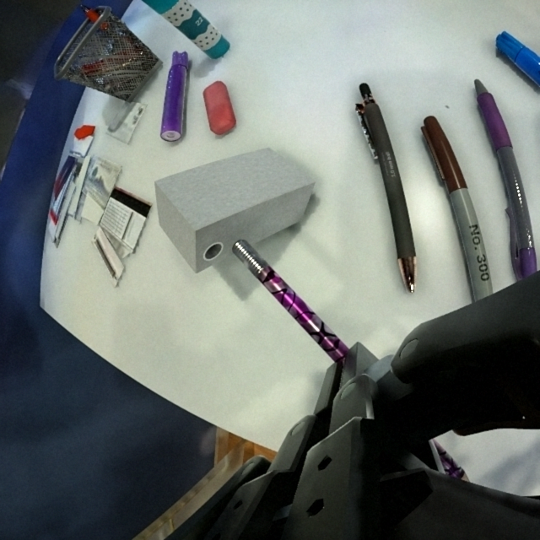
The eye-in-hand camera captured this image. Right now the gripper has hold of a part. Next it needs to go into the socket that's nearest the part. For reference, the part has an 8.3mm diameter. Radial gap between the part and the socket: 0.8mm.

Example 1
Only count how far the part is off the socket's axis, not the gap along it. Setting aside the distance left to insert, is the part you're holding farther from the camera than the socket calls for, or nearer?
Nearer
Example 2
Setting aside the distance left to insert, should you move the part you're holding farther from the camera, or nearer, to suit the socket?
Farther
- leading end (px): (238, 245)
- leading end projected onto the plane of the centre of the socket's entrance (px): (227, 234)
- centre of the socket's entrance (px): (213, 251)
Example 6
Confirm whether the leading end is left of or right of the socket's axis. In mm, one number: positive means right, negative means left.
11
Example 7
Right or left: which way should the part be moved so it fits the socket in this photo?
left
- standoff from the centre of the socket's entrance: 8 mm
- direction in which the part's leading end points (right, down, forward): [-0.64, -0.68, 0.35]
